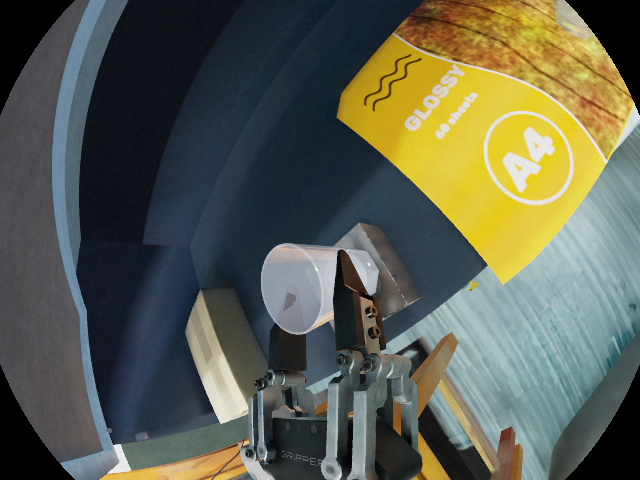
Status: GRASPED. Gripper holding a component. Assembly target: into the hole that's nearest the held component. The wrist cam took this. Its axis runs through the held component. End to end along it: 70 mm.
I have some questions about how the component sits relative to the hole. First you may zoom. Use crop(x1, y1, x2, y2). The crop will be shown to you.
crop(230, 180, 420, 370)
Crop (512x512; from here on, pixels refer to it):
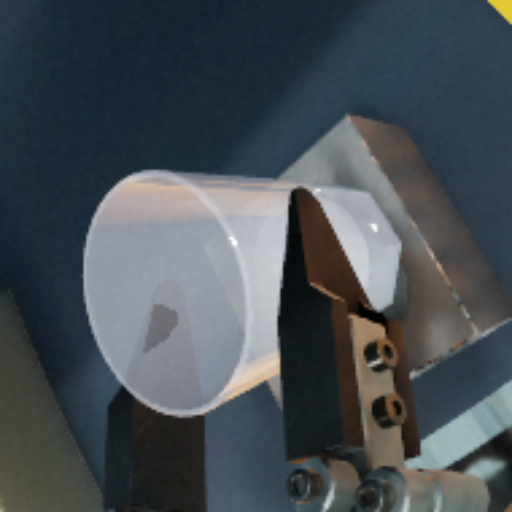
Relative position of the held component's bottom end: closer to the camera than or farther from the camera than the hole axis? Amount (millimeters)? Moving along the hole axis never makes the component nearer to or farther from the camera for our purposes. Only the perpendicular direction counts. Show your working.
Leading end at (339, 255), hole at (337, 290)
Gap along the axis ≈ 3.5 mm
Pushed straight in, it lands at (345, 254)
Its miss has a component of 12.9 px closer to the camera
Scale that way ≈ 2.87 px/mm
Offset = 12.9 / 2.87 = 4.5 mm
=> Closer, 4.5 mm
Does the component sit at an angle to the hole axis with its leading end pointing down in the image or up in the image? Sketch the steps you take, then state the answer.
Leading end at (339, 255)
50 mm back along its center line: (220, 282)
If it were straight, that would be at (217, 266)
The difference has a component of 16.3 px down in the image
At about 4.43 px/mm, that's 16.3 / 4.43 = 3.7 mm
Its back end leans asin(3.7 / 50) = 4° that way, so its leading end points up in the image
=> Up
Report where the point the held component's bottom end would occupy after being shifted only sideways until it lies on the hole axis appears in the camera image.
(331, 292)
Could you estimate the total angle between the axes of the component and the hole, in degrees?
4°
